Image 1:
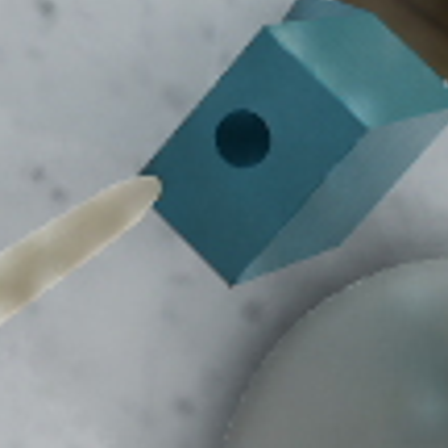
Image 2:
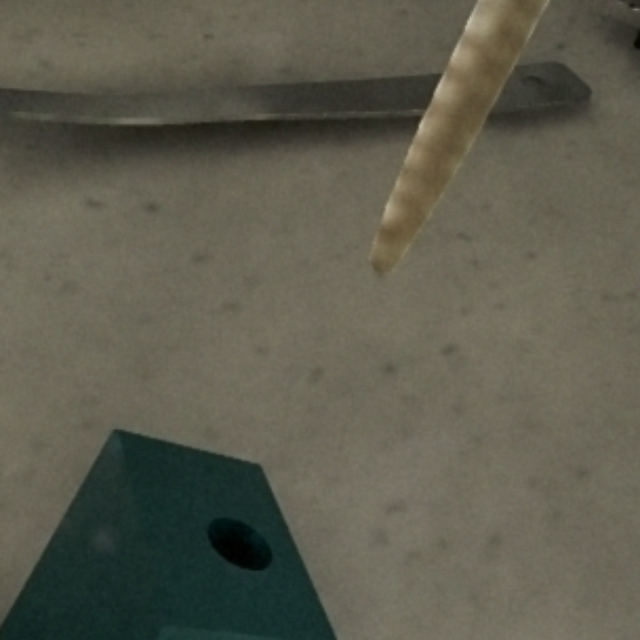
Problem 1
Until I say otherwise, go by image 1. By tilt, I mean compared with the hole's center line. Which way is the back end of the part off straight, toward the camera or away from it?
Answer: Toward the camera, by 9°.
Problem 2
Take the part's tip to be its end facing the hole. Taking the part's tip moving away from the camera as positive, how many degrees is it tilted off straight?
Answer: 9°
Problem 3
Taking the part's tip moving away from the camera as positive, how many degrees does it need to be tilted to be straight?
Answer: -9°
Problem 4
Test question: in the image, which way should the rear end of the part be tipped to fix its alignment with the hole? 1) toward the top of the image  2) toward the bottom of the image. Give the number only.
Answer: 1
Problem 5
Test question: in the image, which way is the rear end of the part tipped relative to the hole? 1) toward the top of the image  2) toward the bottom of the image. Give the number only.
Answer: 2
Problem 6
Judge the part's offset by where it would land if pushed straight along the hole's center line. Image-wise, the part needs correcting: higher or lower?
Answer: Higher
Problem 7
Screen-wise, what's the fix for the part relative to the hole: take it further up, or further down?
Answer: Take it further up on the screen.
